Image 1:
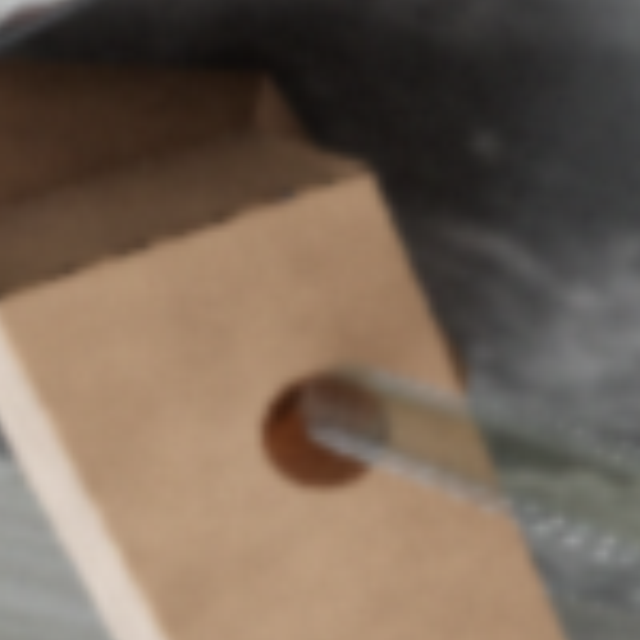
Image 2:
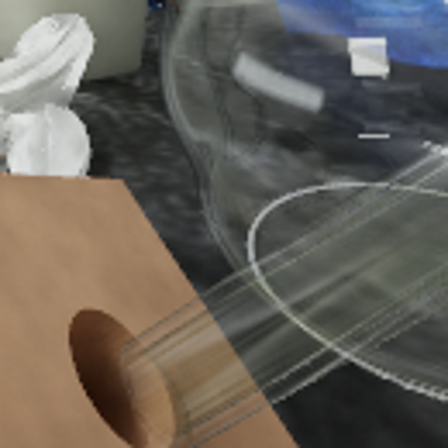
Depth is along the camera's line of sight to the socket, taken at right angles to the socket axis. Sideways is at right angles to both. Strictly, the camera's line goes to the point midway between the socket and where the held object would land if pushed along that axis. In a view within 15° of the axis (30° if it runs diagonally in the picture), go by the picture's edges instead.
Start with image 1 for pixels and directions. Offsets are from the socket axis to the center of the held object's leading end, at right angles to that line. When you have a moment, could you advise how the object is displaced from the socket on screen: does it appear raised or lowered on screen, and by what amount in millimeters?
Raised, 3.6 mm
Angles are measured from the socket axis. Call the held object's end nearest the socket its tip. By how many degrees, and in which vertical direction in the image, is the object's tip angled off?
4° down
